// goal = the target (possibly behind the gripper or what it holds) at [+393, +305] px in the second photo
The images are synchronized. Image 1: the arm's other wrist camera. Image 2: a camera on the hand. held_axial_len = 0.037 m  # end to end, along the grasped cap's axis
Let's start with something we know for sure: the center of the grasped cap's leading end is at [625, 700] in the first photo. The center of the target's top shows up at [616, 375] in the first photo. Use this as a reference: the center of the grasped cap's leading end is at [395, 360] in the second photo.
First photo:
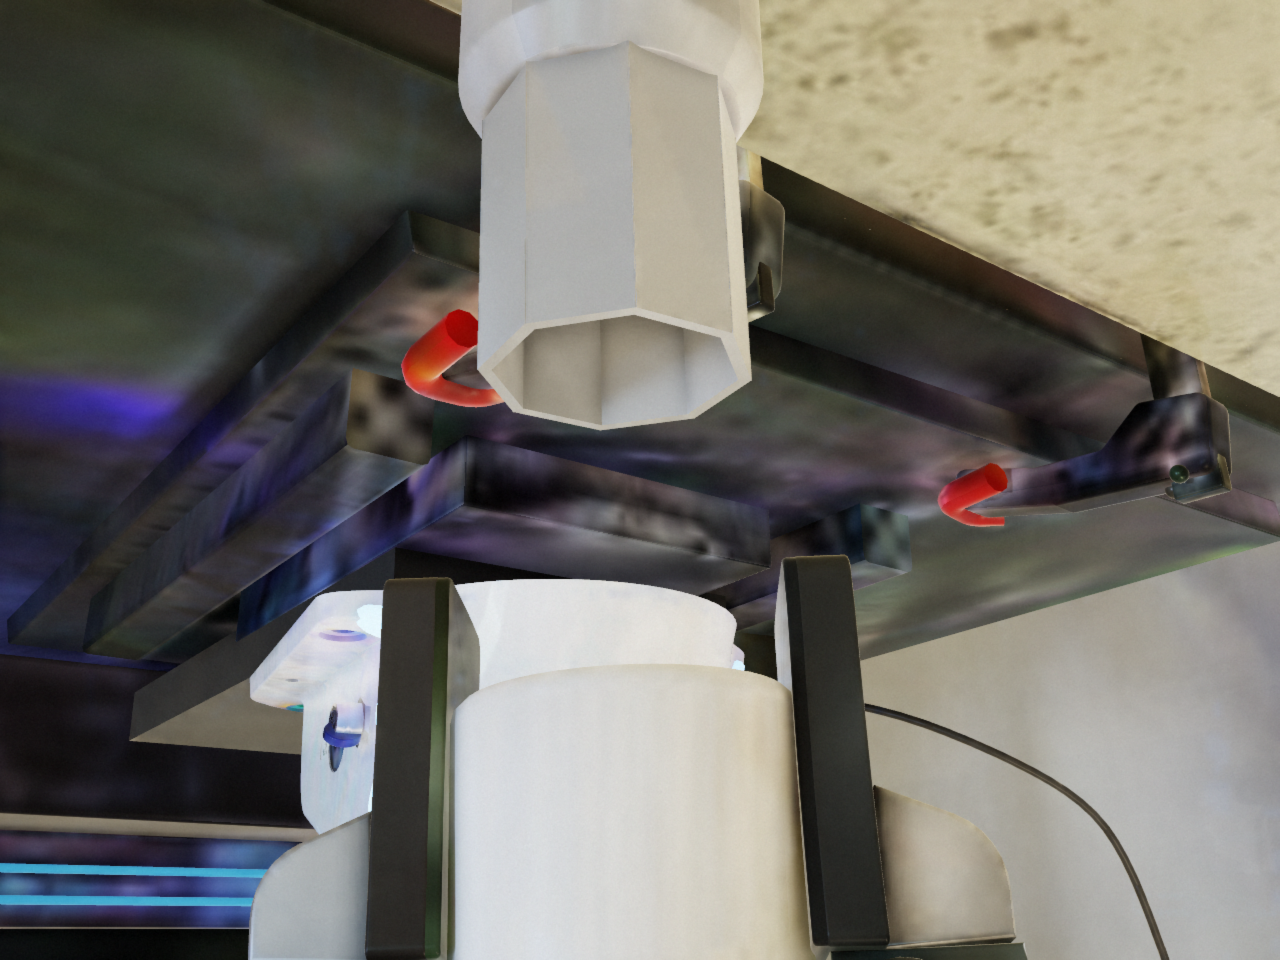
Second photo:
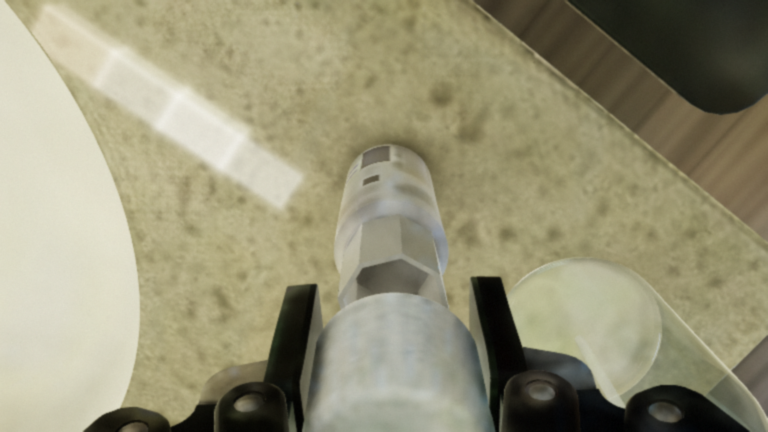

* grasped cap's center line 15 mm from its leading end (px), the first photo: [631, 851]
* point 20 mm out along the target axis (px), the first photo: [620, 548]
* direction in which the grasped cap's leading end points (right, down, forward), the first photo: [-0.05, -0.92, 0.38]
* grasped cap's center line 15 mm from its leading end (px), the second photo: [395, 401]
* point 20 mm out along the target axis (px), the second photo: [395, 342]
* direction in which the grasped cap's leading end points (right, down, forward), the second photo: [0.02, -0.34, 0.94]
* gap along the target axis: 35.0 mm
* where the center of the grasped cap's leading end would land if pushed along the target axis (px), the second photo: [393, 291]
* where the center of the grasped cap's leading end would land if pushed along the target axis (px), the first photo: [617, 390]

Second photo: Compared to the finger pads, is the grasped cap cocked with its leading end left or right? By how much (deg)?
1 degree right

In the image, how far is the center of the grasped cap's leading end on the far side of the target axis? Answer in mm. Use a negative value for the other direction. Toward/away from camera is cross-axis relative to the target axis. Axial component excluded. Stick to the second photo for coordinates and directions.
-3.9

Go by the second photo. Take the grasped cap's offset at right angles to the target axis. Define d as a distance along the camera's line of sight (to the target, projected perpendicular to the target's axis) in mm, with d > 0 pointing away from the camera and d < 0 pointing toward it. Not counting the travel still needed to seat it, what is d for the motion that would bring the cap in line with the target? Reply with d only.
3.9

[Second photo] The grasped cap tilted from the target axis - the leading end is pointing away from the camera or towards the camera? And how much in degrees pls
1 degree towards
